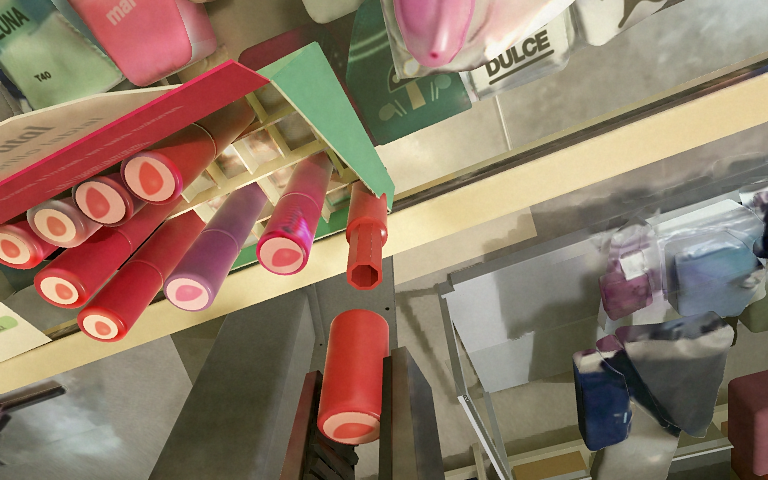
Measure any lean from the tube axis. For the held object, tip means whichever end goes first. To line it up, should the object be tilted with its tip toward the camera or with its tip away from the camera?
Tilt it 6° with its tip away from the camera.
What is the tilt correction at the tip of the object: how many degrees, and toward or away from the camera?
6° away from the camera
